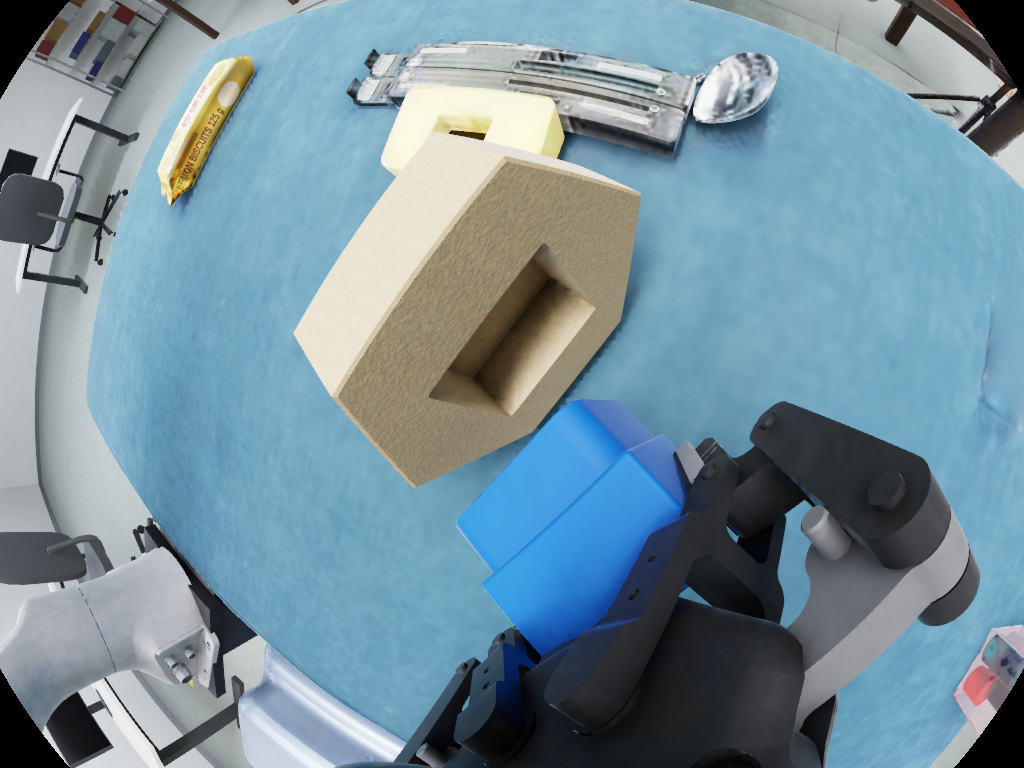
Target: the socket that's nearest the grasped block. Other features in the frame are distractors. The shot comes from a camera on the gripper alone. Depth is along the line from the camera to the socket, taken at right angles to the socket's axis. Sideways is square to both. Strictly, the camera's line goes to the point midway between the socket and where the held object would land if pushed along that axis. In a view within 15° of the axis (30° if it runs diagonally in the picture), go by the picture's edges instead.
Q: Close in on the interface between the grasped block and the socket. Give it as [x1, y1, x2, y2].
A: [100, 180, 650, 730]
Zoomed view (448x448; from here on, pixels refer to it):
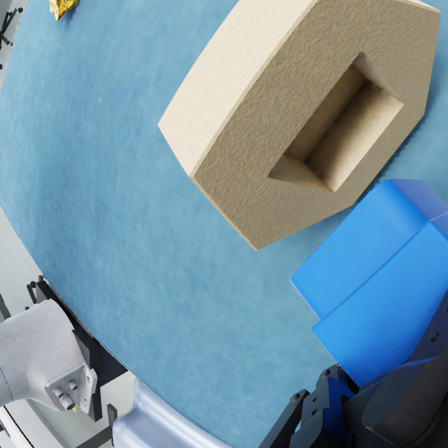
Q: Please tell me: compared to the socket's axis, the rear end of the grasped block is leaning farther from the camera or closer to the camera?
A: Farther
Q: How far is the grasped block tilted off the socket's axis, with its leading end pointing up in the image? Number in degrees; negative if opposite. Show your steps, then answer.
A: Leading end at x=362, y=228
30 mm back along its center line: x=408, y=280
If it were straight, that would be at x=412, y=276
The difference has a component of 5.9 px down in the image
At about 2.44 px/mm, that's 5.9 / 2.44 = 2.4 mm
Its rear end leans asin(2.4 / 30) = 5° that way, so its leading end points up in the image
Answer: 5
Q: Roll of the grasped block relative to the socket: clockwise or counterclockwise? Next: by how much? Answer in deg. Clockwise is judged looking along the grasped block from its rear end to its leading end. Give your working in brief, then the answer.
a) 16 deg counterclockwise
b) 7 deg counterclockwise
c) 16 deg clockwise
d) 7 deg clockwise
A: Across its leading end, its midline runs from x=321, y=270 to x=408, y=178
Matched to the socket, that would run from x=317, y=271 to x=410, y=179
So it's rolled about 7° counterclockwise
Answer: b
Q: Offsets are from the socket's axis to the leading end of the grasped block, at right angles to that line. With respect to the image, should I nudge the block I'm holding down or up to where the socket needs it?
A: up
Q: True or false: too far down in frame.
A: True
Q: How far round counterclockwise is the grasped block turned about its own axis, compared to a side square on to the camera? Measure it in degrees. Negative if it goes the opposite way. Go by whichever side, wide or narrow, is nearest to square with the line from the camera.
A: 23
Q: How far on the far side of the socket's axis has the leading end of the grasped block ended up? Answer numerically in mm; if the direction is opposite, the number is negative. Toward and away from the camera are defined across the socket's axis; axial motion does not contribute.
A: -3.5
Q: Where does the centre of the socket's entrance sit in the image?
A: x=346, y=134
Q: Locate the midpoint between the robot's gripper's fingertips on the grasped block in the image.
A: x=432, y=283
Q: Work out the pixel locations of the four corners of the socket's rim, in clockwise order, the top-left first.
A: x=361, y=50, x=404, y=104, x=335, y=192, x=266, y=177
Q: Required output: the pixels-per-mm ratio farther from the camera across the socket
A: 1.0
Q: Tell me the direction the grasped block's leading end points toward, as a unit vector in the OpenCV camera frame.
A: [-0.62, -0.68, 0.39]
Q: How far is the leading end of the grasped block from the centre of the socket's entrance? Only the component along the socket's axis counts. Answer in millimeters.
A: 38.8 mm
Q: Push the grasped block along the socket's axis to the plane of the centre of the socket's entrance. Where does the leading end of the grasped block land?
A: x=306, y=173
